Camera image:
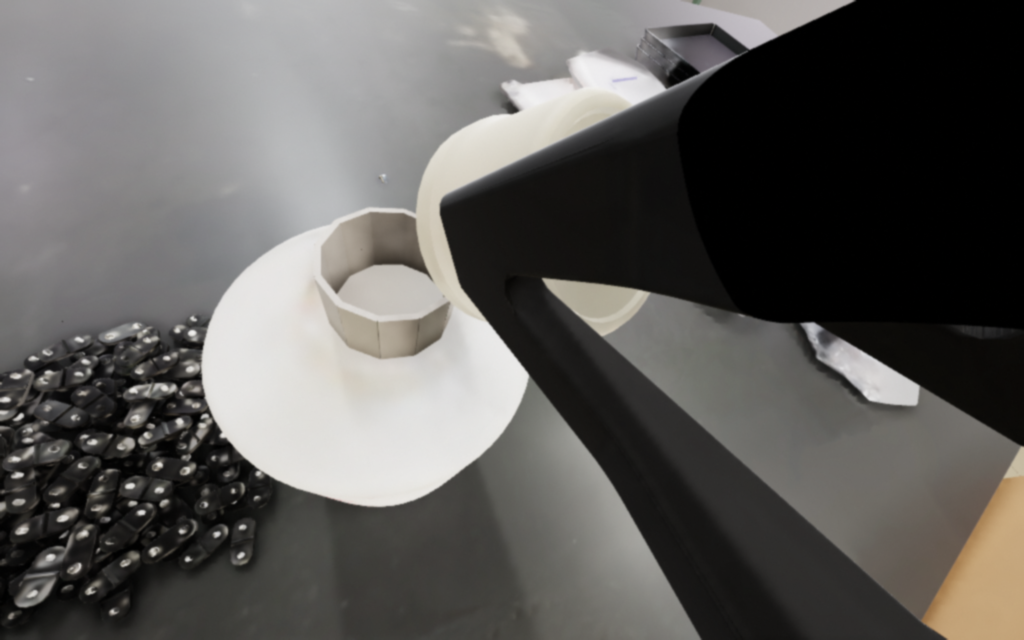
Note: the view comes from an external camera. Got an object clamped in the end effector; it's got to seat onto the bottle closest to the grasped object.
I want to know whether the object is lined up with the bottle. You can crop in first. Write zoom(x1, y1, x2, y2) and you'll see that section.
zoom(260, 0, 820, 560)
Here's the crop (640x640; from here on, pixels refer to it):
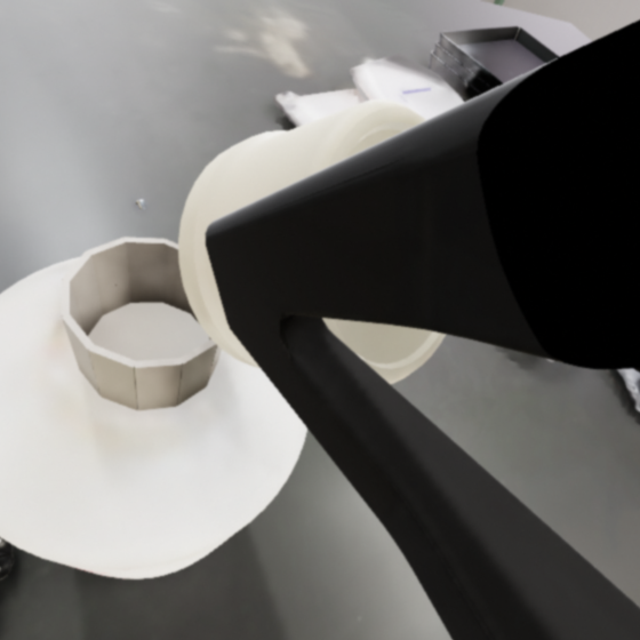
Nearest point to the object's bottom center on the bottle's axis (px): [150, 236]
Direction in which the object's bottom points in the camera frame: [-0.64, -0.17, 0.75]
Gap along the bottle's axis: 16 mm
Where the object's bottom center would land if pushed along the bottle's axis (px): [261, 313]

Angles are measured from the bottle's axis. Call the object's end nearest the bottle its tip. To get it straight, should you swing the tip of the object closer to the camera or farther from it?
closer

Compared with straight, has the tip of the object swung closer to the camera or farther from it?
farther

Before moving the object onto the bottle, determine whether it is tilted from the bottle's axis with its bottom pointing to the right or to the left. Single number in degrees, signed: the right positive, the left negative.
-29

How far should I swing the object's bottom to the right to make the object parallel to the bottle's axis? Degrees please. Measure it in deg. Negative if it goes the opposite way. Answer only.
29
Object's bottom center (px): [282, 261]

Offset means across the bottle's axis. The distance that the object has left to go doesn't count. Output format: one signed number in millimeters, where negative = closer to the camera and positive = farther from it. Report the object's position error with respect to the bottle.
2

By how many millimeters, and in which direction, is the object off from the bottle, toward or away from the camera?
2 mm away from the camera
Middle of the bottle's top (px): [151, 296]
